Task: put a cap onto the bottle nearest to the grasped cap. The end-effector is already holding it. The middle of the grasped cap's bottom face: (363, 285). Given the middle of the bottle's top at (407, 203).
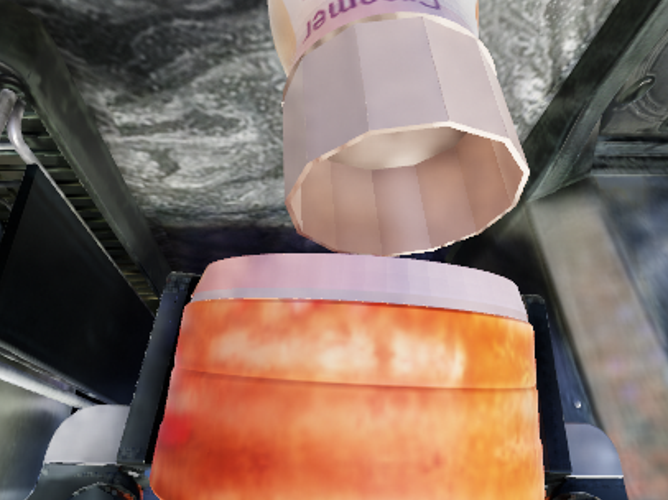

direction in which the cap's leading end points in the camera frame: [0.05, -0.96, 0.29]
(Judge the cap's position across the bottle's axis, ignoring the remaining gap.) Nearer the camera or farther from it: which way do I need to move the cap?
Farther from it.
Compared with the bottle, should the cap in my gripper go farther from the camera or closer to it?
It should go farther from the camera.
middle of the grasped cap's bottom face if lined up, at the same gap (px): (423, 293)
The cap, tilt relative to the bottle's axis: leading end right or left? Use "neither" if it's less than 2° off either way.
right
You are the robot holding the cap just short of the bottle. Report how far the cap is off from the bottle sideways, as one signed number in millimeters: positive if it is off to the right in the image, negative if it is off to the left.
-14 mm
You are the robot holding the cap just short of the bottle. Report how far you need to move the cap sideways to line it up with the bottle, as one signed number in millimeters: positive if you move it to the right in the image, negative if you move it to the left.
+14 mm
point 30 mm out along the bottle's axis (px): (426, 310)
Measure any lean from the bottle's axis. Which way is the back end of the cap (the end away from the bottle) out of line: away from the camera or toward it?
Away from the camera
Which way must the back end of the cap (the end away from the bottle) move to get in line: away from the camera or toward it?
Toward it
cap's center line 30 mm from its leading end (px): (353, 434)
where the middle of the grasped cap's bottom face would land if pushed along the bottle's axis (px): (352, 189)
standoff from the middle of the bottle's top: 26 mm
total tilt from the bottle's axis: 17°
